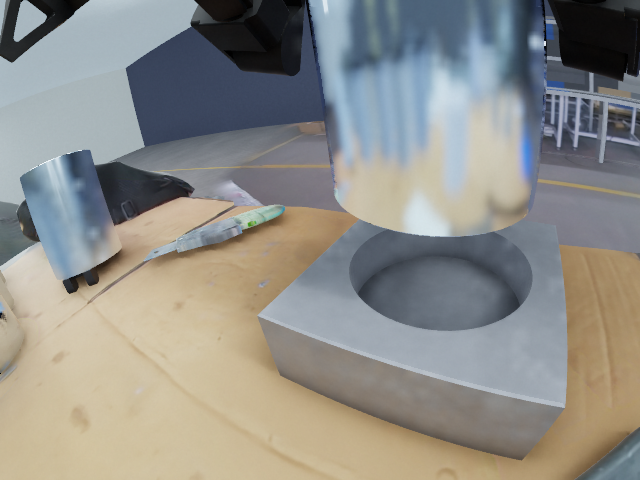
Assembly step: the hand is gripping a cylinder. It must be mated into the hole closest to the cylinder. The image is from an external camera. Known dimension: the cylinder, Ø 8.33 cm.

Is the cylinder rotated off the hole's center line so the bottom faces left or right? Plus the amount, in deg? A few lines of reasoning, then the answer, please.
Bottom at (434, 182)
50 mm back along its center line: (430, 58)
If it were straight, that would be at (426, 58)
The difference has a component of 4.4 px right
At about 2.68 px/mm, that's 4.4 / 2.68 = 1.6 mm
Its rear end leans asin(1.6 / 50) = 2° that way, so its bottom points left
So: left, 2°
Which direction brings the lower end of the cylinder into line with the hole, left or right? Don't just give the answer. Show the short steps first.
Bottom at (434, 182), hole at (441, 262)
Gap along the axis ≈ 35.8 mm
Pushed straight in, it lands at (433, 256)
Its miss has a component of 8.8 px left
Scale that way ≈ 2.15 px/mm
Offset = 8.8 / 2.15 = 4.1 mm
So: right
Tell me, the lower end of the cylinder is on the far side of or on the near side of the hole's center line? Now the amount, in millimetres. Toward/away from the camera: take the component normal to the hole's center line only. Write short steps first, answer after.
Bottom at (434, 182), hole at (441, 262)
Gap along the axis ≈ 35.8 mm
Pushed straight in, it lands at (433, 256)
Its miss has a component of 6.2 px to the far side
Scale that way ≈ 1.21 px/mm
Offset = 6.2 / 1.21 = 5.1 mm
So: far side, 5.1 mm
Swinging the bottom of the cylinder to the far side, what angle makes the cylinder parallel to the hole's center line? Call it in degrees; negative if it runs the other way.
-3
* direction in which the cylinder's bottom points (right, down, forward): [0.14, 0.83, 0.53]
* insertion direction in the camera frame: [0.15, 0.87, 0.47]
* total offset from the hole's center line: 6.6 mm
